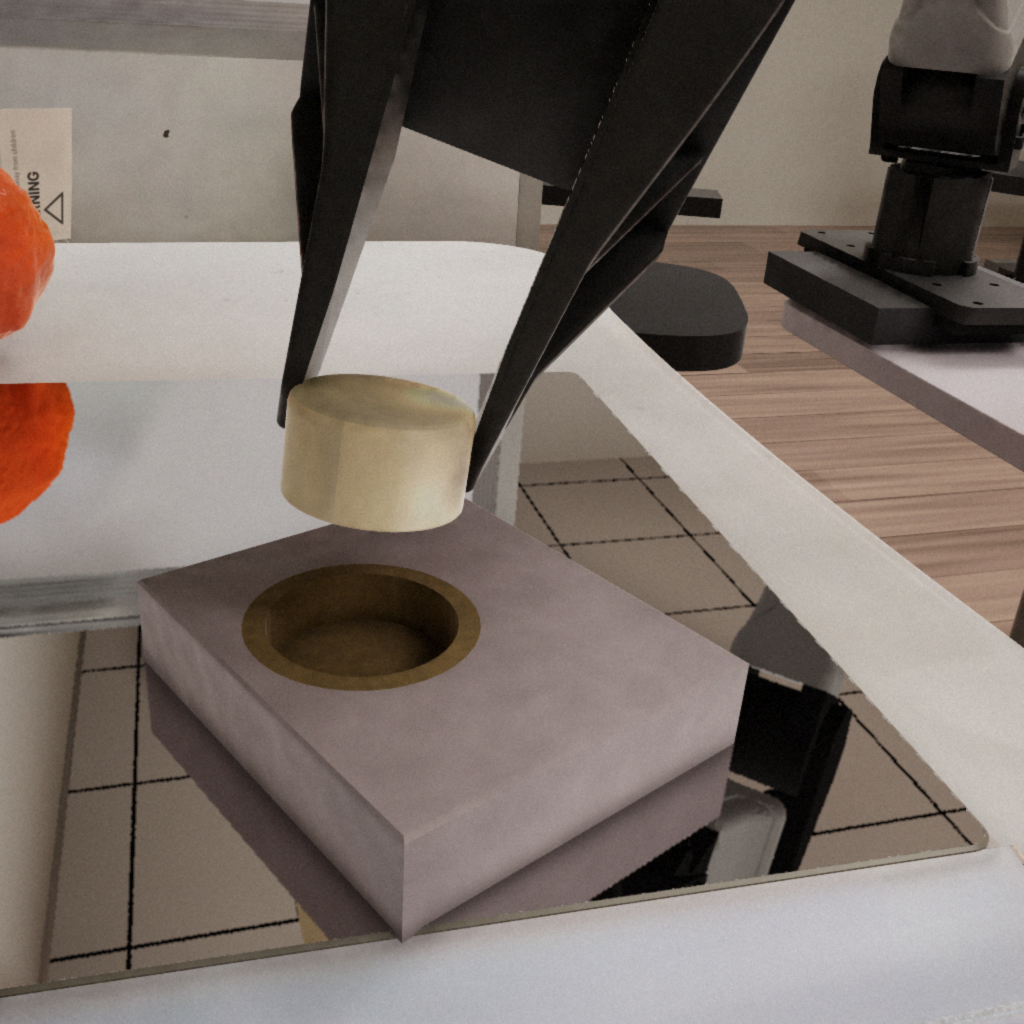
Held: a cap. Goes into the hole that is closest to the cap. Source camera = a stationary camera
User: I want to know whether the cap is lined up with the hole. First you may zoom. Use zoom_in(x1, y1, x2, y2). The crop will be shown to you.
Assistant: zoom_in(210, 380, 620, 790)
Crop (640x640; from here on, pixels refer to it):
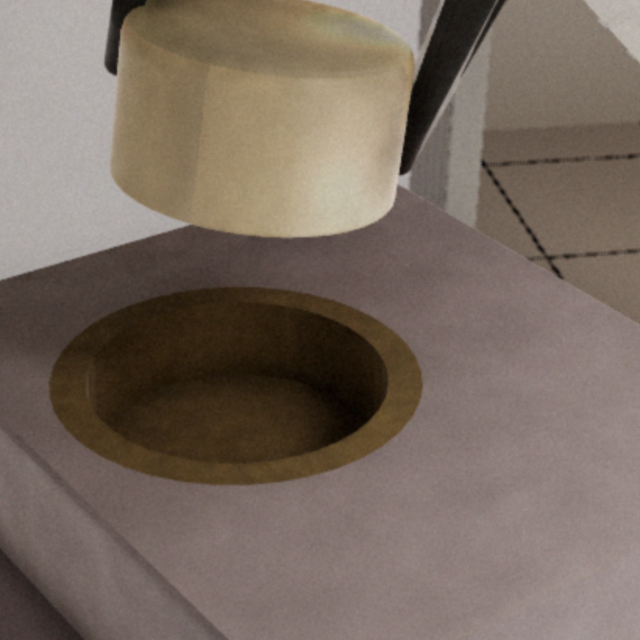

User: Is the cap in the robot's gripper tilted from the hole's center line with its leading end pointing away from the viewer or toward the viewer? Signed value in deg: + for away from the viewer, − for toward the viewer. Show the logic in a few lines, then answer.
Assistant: If it were straight, the cap would be seen about 64° from end-on
It's seen about 69° from end-on
Its upper end leans 69 - 64 = 5° away from the viewer, so its leading end points toward the viewer
So: -5

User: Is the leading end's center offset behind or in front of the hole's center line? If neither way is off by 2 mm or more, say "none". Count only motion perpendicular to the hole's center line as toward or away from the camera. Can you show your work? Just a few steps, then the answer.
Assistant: Leading end at [253, 181], hole at [238, 376]
Gap along the axis ≈ 23.4 mm
Pushed straight in, it lands at [251, 370]
Its miss has a component of 5.6 px away from the viewer
Scale that way ≈ 4.78 px/mm
Offset = 5.6 / 4.78 = 1.2 mm
So: none
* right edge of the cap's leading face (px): [394, 196]
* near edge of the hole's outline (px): [237, 463]
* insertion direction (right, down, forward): [-0.06, 0.90, 0.44]
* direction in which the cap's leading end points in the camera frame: [-0.16, 0.92, 0.35]
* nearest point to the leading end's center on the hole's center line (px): [239, 186]
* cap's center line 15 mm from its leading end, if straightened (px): [254, 48]
